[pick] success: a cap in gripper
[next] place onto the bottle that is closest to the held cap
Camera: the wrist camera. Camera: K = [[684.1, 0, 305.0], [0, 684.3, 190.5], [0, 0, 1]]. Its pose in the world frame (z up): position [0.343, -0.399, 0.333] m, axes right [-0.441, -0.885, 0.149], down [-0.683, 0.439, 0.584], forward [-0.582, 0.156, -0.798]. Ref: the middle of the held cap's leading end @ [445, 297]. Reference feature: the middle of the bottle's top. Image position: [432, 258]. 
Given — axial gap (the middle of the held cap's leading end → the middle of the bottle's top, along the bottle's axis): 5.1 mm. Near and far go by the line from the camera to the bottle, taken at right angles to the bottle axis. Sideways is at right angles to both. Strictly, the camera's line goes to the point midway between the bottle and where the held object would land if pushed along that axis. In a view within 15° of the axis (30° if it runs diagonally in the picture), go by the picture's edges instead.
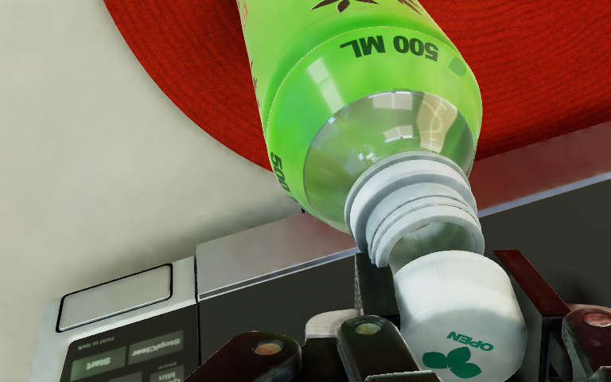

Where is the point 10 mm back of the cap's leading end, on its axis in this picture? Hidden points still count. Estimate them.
[453, 329]

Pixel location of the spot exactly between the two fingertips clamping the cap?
[435, 288]

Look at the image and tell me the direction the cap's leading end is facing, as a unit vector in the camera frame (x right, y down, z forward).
[0.00, -0.58, 0.82]

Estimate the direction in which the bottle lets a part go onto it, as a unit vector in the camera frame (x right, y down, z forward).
[-0.15, -0.58, 0.80]

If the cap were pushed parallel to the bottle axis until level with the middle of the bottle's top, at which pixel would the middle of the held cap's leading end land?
[439, 282]

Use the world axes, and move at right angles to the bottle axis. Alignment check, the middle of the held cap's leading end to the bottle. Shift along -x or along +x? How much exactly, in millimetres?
8 mm +x

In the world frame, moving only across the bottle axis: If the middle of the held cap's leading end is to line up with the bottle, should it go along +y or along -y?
-y

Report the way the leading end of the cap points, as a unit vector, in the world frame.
[-0.08, -0.12, -0.99]

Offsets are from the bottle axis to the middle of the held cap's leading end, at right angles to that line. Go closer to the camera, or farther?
Closer.

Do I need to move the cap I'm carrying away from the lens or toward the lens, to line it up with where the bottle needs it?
I need to move it toward the lens.

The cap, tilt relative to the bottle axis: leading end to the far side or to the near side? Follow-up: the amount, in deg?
4 degrees to the far side

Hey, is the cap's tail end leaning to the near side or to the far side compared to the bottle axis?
Near side

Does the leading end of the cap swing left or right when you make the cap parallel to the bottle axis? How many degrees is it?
7 degrees left

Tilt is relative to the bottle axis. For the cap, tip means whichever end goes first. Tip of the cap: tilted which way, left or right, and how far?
7° to the right

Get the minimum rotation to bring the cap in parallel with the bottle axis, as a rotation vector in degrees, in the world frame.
[7, -5, 0]

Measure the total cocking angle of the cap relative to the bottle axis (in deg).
8
